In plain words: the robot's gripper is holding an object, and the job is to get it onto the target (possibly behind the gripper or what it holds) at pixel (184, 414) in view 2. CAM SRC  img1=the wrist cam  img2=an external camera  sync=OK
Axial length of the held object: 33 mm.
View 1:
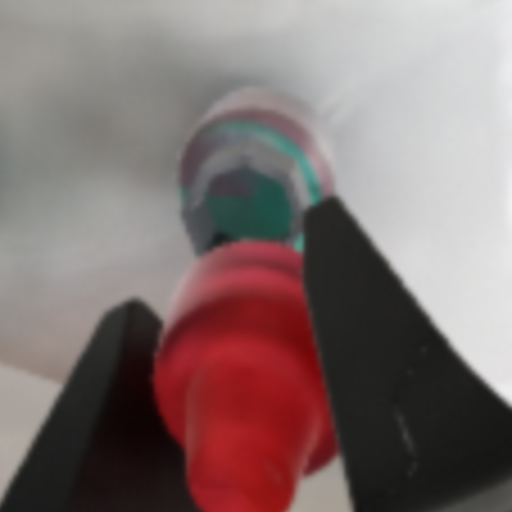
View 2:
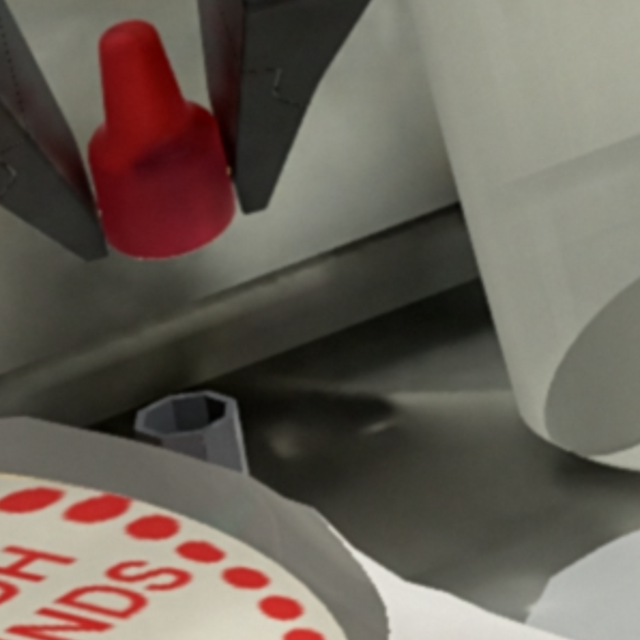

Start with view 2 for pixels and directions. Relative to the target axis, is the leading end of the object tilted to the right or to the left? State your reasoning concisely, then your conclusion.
Leading end at (172, 225)
30 mm back along its center line: (123, 53)
If it were straight, that would be at (139, 39)
The difference has a component of 17.6 px to the left
At about 6.74 px/mm, that's 17.6 / 6.74 = 2.6 mm
Its tail end leans asin(2.6 / 30) = 5° that way, so its leading end points to the right
So: Right
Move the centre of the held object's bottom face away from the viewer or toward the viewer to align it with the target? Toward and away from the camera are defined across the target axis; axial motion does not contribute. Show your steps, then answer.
View 2: leading end at (172, 225), target at (184, 414)
View 1: leading end at (266, 327), target at (243, 217)
Let g be the gap along the axis, d the offset away from view 2's camera, and s the offset to the right in view 2
s ≈ 3.3 mm
In view 2 it looks 28.8 mm out along the axis: 0.91 g + 0.41 d = 28.8
In view 1 it looks 7.7 mm across the axis (right is positive): -0.81 d + 0.59 s = 7.7
Solving: g = 34.8 mm, d = -7.1 mm
So: Away
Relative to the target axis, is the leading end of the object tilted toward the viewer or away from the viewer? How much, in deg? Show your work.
If it were straight, the object would be seen about 69° from end-on
It's seen about 61° from end-on
Its tail end leans 69 - 61 = 8° toward the viewer, so its leading end points away from the viewer
So: Away, 8 deg
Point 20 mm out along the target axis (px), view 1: (225, 252)
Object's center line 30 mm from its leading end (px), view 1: (232, 474)
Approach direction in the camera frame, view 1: [0.08, -0.21, 0.97]
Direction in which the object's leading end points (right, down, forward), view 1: [0.10, -0.36, 0.93]
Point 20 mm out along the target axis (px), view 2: (163, 299)
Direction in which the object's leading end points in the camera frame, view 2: [0.26, 0.79, 0.56]
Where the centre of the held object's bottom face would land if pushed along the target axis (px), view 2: (209, 429)
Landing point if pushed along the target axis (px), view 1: (289, 252)
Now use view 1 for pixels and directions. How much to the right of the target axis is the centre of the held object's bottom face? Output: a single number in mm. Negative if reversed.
6.2
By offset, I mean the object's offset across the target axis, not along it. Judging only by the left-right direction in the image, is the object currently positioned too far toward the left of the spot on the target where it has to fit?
No
